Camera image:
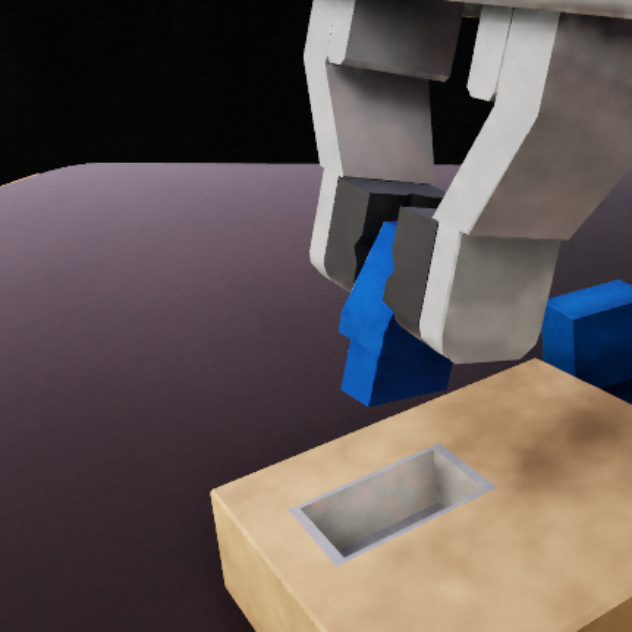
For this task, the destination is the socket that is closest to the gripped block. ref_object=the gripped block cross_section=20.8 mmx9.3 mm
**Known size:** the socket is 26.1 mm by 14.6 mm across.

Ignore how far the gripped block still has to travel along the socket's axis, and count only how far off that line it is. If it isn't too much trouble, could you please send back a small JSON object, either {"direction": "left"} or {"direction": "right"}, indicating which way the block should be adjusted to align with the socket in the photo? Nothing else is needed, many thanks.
{"direction": "left"}

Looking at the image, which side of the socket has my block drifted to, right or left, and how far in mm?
Right, 2.1 mm

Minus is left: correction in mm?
-2.1 mm

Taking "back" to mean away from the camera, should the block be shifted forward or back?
forward

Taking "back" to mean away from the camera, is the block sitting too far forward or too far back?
too far back

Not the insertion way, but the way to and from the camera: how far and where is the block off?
1.9 mm too far from the camera

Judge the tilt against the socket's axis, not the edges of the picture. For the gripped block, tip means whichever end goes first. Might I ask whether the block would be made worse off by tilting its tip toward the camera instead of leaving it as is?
Yes

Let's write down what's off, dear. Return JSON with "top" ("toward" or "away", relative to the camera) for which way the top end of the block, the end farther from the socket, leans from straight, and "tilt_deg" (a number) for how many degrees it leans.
{"top": "away", "tilt_deg": 4}

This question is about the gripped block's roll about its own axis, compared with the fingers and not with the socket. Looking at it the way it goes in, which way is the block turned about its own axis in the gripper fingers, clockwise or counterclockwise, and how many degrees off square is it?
12° counterclockwise

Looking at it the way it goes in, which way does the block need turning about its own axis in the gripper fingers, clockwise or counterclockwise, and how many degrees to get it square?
12° clockwise

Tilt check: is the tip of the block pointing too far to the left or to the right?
left

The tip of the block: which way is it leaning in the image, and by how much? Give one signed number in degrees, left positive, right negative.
17°

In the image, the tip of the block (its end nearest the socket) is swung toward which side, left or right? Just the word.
left

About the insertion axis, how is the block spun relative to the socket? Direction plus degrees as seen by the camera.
CCW 12°

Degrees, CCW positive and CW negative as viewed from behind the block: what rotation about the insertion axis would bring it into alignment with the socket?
-12°

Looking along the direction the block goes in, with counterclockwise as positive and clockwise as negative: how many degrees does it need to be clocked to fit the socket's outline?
-12°
